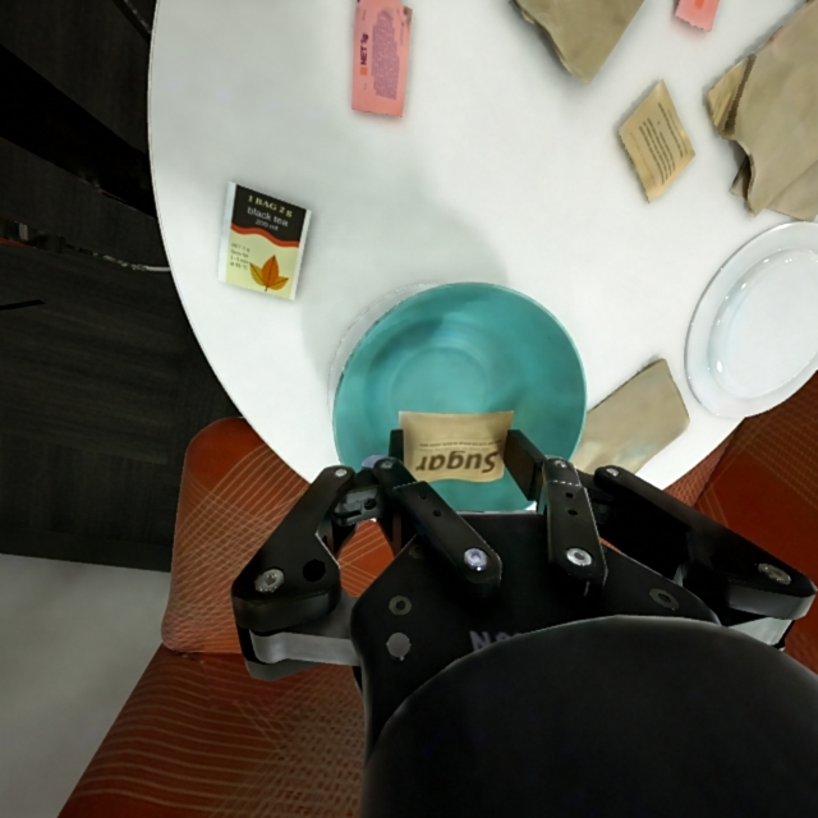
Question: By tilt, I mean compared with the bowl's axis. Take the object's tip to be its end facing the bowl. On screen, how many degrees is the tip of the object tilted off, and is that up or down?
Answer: 3.8°, up
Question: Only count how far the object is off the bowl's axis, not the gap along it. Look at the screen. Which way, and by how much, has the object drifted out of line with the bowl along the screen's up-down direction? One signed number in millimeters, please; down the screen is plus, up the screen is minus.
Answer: +8.4 mm
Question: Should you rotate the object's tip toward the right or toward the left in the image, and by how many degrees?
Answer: Toward the left, 7.3°
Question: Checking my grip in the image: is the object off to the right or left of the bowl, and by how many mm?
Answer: Left, 16.3 mm
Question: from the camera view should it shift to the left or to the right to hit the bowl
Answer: to the right
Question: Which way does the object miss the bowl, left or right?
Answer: left
